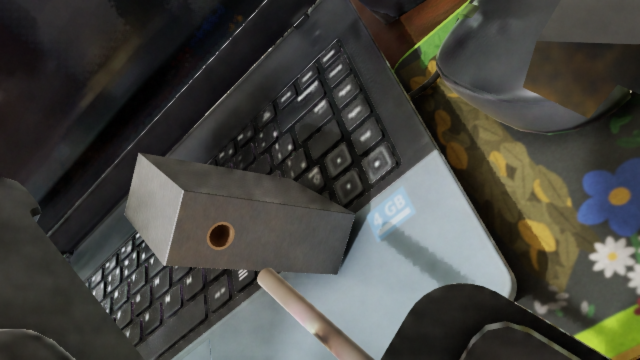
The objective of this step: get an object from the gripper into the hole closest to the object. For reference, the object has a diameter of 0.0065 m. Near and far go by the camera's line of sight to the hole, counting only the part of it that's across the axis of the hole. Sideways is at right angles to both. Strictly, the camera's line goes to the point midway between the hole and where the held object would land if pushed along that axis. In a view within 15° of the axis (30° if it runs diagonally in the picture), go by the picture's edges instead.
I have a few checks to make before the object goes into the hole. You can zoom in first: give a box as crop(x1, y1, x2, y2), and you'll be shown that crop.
crop(180, 180, 330, 330)
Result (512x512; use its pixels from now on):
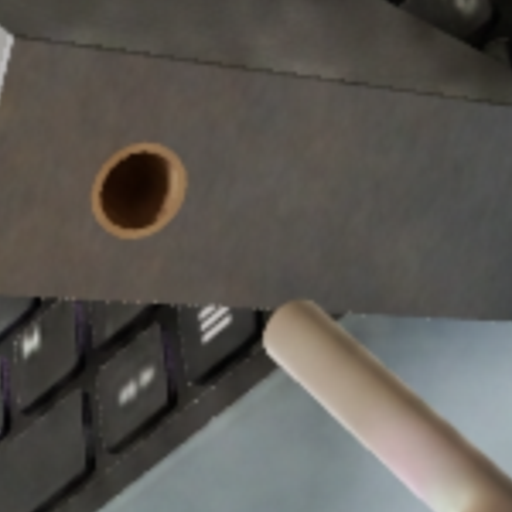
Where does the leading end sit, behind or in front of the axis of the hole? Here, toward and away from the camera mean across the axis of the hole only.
Behind
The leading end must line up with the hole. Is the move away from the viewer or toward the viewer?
Toward
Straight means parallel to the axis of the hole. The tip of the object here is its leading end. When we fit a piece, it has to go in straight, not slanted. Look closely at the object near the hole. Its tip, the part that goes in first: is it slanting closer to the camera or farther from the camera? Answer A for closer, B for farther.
A
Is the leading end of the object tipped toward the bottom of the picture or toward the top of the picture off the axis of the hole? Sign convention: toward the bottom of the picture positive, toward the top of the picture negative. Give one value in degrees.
0
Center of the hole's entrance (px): (139, 191)
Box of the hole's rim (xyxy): [99, 151, 178, 230]
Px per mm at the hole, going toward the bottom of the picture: 9.7
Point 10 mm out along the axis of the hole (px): (178, 225)
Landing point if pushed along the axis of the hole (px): (191, 237)
